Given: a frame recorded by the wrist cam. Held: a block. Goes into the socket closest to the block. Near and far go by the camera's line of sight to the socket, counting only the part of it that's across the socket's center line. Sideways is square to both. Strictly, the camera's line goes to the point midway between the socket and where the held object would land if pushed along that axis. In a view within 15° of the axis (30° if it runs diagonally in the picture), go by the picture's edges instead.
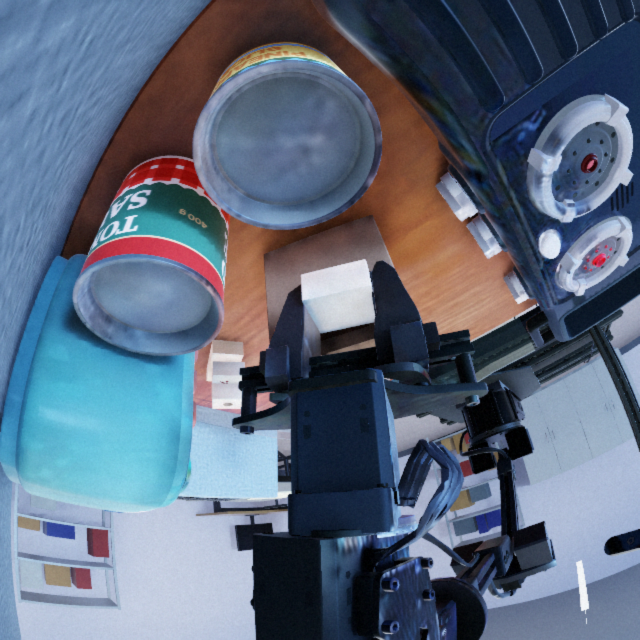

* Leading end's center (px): (348, 314)
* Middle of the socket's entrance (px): (336, 321)
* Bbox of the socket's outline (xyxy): [306, 299, 369, 344]
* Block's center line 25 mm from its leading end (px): (336, 285)
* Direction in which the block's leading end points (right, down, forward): [0.28, 0.52, 0.81]
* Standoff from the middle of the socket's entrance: 2.1 mm
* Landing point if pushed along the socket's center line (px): (349, 316)
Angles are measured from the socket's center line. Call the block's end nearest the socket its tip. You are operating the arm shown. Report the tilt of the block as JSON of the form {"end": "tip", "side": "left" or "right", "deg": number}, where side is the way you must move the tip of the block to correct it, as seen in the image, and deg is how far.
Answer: {"end": "tip", "side": "right", "deg": 3}
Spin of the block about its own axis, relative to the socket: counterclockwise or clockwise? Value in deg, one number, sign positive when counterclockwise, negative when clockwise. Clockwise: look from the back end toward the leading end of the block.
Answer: -5
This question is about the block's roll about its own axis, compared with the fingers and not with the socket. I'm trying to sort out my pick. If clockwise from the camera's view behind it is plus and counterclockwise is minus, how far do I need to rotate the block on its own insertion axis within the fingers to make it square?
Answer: 2°
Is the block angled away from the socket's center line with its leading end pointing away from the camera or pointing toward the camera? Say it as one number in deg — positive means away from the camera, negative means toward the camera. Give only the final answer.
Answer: 0
